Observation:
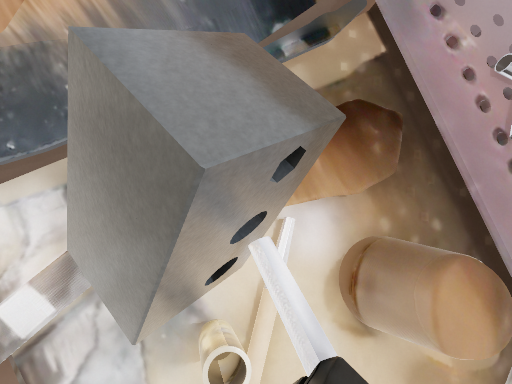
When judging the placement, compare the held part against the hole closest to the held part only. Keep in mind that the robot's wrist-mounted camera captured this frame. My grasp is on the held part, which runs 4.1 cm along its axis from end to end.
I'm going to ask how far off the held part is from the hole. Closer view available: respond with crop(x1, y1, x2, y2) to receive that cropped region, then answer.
crop(180, 150, 390, 360)
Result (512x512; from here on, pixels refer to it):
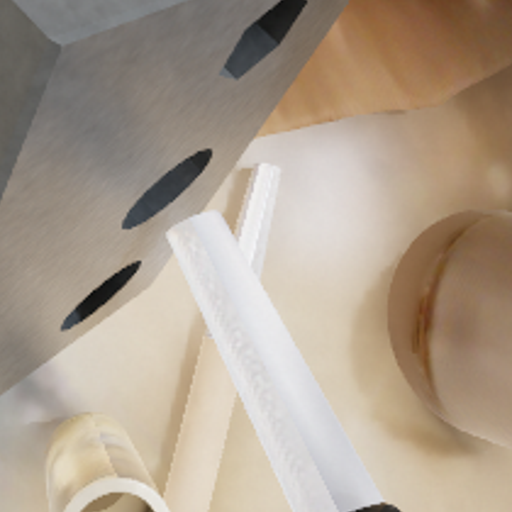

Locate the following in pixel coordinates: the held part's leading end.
[192, 222]

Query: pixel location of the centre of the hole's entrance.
[168, 189]

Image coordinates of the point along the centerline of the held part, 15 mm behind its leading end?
[263, 359]

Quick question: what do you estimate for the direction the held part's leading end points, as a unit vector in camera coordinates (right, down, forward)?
[-0.43, -0.79, 0.44]

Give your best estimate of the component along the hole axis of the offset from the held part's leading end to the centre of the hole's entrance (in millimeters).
3.8

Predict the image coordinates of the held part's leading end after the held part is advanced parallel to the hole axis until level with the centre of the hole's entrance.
[168, 195]

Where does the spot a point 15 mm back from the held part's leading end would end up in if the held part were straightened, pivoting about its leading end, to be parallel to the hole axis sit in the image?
[297, 335]

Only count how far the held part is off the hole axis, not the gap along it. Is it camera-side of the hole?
No.

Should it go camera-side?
Yes.

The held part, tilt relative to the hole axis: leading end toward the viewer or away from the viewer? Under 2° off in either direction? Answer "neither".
Away

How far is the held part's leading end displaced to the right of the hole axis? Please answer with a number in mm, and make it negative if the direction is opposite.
-0.5

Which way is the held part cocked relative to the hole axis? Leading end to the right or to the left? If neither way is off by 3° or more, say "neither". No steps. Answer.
Right

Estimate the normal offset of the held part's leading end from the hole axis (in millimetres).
2.1
